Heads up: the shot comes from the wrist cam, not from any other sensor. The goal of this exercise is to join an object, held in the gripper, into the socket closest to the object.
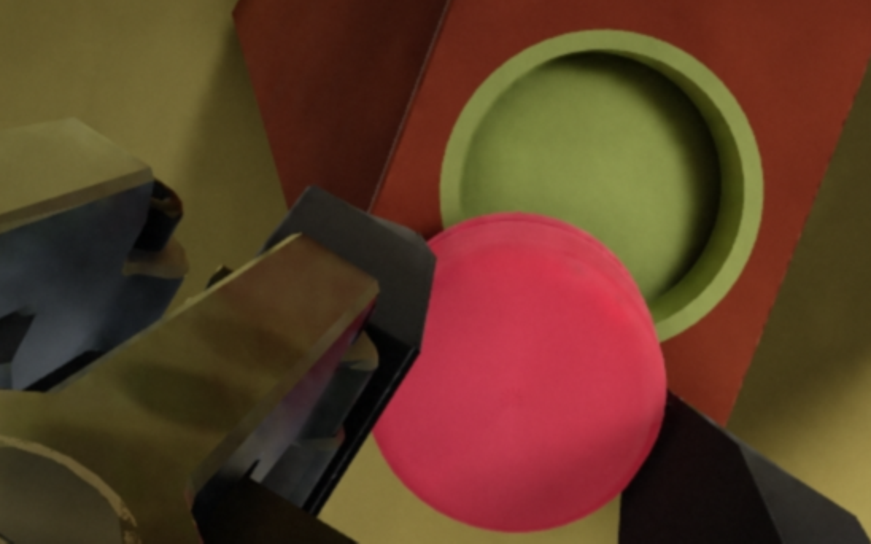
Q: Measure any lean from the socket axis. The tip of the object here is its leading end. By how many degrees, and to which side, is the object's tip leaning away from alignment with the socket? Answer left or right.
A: 6 degrees, right
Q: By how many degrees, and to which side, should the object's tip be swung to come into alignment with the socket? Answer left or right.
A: 6 degrees, left
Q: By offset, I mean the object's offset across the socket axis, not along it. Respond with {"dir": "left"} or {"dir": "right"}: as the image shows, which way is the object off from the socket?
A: {"dir": "left"}
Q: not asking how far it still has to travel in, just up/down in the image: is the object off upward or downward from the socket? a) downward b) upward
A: a
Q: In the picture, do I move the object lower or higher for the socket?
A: Move it higher in the picture.
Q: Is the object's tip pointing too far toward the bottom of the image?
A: No
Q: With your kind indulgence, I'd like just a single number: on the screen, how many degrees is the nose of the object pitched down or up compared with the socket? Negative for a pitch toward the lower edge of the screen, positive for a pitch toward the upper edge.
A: +7°
